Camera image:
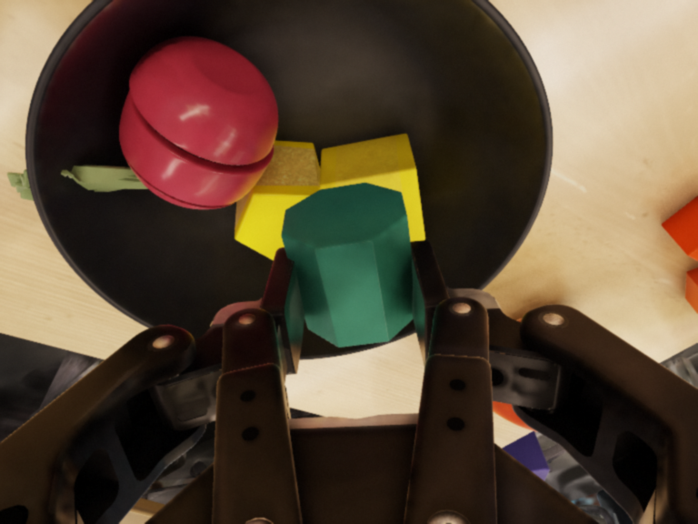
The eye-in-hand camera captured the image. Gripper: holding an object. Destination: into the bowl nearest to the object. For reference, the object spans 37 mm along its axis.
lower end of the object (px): (351, 233)
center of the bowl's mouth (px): (306, 217)
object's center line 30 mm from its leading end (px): (353, 284)
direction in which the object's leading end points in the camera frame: [-0.01, -0.56, 0.83]
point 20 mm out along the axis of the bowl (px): (310, 257)
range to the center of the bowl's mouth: 17.2 cm
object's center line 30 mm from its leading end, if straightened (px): (363, 298)
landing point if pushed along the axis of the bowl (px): (349, 223)
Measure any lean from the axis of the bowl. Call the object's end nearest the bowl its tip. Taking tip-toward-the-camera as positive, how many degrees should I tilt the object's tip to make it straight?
12 degrees
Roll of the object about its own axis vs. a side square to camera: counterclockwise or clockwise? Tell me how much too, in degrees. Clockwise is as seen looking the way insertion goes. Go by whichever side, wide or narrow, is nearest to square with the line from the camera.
counterclockwise, 8°
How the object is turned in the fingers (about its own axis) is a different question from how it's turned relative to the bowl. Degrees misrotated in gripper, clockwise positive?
-5°
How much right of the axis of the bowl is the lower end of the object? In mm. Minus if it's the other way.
14.9
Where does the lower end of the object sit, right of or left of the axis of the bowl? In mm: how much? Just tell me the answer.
right, 14.9 mm
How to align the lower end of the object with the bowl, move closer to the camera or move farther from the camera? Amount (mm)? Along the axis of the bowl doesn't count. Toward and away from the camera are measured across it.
closer, 5.4 mm
